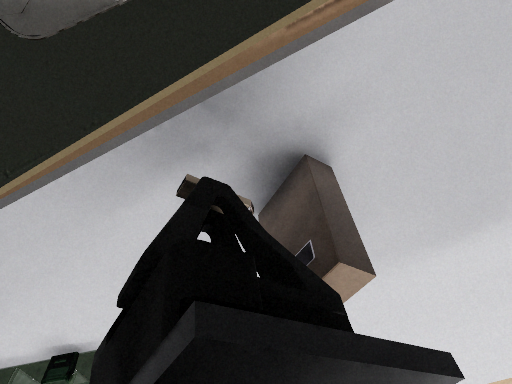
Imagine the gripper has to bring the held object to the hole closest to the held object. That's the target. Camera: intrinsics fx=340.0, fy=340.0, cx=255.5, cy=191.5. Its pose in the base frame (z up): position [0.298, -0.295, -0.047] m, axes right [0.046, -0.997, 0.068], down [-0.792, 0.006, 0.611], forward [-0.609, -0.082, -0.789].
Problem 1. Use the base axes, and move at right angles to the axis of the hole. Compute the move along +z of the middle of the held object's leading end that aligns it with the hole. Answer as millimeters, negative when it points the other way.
19.8

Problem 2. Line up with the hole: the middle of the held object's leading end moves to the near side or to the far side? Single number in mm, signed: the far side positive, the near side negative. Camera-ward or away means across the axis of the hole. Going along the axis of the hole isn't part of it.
-14.9

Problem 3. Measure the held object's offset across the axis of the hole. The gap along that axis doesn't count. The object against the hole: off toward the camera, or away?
away

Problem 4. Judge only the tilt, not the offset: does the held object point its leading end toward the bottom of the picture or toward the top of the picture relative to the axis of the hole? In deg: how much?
0 degrees

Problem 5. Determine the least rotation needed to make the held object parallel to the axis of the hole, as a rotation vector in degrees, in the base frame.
[0, 0, 1]

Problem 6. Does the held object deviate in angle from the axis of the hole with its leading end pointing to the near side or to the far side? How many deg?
1 degree to the far side

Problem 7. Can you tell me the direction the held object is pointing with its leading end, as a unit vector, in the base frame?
[-0.48, -0.88, -0.01]

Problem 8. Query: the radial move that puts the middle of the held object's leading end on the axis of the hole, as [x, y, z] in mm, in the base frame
[-0.9, 0.5, 19.8]

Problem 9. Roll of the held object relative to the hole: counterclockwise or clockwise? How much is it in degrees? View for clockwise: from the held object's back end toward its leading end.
4 degrees clockwise

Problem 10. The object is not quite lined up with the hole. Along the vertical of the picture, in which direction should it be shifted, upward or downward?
Downward

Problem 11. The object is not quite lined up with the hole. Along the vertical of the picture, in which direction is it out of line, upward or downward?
Upward

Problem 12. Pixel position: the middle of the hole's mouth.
(300,260)

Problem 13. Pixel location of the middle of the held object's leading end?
(251,213)

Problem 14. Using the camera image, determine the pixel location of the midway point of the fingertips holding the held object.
(211,193)

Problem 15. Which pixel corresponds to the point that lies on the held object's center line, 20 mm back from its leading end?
(215,198)

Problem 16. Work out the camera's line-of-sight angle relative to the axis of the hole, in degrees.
58

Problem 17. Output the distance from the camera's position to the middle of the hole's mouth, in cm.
16.9 cm

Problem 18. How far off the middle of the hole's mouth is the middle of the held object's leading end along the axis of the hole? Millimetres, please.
26.7 mm

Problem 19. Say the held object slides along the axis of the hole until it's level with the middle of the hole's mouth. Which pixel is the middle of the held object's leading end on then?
(295,230)

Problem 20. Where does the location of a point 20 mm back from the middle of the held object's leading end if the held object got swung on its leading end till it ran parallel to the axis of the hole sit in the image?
(215,198)

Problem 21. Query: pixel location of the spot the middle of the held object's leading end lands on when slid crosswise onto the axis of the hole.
(253,243)

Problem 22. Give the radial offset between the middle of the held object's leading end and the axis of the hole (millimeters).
19.9
